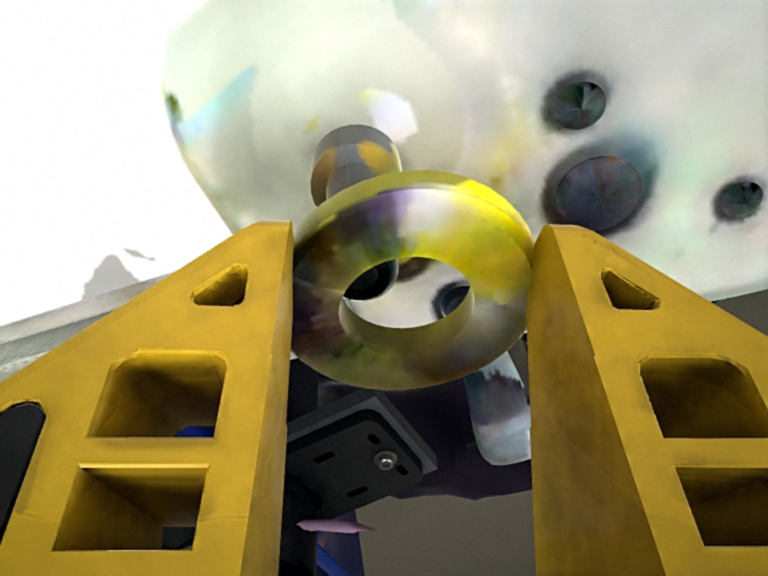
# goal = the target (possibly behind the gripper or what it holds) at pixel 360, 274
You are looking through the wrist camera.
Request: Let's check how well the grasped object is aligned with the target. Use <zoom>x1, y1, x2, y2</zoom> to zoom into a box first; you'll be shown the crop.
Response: <zoom>230, 40, 640, 450</zoom>
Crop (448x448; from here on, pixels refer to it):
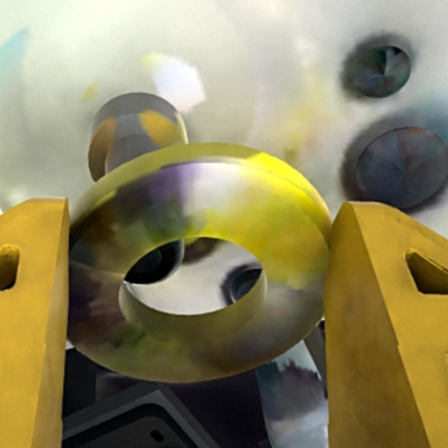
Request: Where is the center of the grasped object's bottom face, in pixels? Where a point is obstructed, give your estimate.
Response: [188, 261]
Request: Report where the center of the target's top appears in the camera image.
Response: [142, 256]
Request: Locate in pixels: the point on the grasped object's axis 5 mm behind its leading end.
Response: [190, 289]
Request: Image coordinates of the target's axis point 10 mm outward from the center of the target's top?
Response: [143, 306]
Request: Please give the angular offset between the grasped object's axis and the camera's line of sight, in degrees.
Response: 42
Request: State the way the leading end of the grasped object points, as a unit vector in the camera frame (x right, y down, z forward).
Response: [-0.03, -0.68, 0.74]
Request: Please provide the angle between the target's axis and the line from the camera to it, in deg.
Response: 37
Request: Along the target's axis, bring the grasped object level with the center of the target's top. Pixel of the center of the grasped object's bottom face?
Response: [187, 242]
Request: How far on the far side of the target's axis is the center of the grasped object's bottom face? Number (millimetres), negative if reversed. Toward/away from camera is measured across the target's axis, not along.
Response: -1.8
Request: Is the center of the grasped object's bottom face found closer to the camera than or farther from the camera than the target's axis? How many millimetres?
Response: 1.8 mm closer
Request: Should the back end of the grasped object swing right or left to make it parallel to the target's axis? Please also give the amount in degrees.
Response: 1° right
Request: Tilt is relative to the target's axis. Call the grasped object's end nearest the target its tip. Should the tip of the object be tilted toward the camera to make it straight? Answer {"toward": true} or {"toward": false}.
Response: {"toward": false}
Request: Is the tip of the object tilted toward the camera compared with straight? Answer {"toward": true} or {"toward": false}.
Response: {"toward": true}
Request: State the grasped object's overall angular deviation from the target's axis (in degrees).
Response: 5
